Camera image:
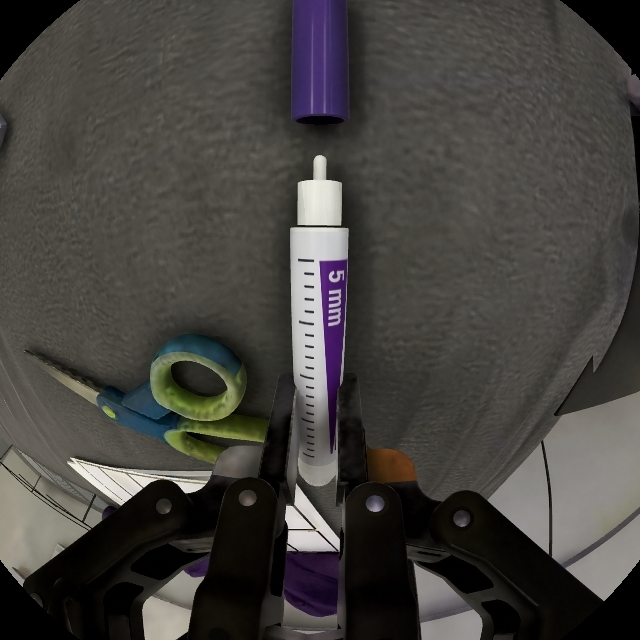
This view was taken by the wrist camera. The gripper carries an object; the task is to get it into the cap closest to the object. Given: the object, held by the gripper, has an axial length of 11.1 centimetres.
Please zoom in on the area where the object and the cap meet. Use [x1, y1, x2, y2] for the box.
[170, 50, 440, 320]
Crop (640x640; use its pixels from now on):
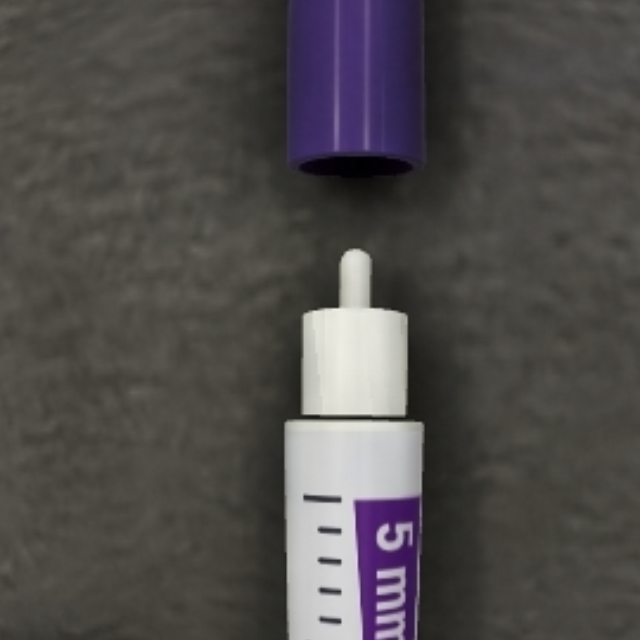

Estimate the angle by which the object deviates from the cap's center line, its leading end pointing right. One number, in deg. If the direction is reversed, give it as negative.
1

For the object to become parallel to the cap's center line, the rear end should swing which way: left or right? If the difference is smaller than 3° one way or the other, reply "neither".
neither

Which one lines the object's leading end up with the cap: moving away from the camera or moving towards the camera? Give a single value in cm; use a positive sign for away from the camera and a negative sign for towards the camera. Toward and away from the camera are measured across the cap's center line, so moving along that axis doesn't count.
0.15

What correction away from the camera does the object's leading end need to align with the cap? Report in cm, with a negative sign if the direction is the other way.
0.15

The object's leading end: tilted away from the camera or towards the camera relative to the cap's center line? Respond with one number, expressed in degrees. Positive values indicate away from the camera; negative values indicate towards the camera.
11

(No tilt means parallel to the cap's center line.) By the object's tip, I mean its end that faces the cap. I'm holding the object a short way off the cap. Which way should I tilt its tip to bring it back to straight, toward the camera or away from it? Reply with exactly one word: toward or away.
toward

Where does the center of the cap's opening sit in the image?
(356, 167)

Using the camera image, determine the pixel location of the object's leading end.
(355, 249)

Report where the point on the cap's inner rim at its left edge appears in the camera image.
(298, 168)

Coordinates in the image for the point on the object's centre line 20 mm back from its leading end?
(354, 424)

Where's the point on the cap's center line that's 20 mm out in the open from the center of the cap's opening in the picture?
(356, 335)

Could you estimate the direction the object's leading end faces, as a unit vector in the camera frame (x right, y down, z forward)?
[0.01, -0.94, -0.33]

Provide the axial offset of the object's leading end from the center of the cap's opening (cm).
1.00

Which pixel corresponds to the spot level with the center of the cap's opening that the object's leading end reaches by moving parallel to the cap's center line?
(355, 164)
